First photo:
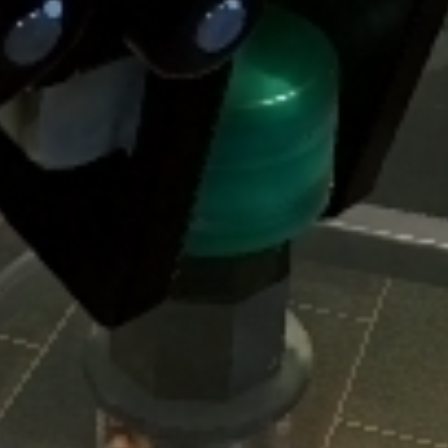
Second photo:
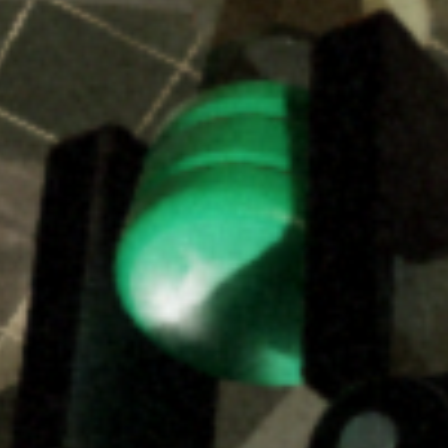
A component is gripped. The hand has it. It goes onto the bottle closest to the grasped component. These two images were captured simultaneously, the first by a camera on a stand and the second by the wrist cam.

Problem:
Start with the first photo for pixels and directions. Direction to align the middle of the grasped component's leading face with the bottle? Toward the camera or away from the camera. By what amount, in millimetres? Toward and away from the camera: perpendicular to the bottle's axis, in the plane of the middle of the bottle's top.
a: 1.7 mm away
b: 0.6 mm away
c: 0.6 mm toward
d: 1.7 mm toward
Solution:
a
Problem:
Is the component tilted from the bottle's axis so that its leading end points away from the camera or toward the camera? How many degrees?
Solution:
0 deg
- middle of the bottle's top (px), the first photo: (203, 247)
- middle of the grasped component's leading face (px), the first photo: (209, 183)
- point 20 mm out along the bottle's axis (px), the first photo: (210, 93)
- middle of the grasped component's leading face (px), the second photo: (276, 179)
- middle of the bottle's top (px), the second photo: (290, 105)
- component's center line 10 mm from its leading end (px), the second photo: (260, 250)
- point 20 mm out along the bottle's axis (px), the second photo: (259, 239)
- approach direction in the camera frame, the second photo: [0.18, -0.69, 0.71]
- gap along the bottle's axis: 9.7 mm
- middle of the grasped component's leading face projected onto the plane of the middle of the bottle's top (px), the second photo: (290, 118)
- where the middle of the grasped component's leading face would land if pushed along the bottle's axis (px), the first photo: (205, 256)
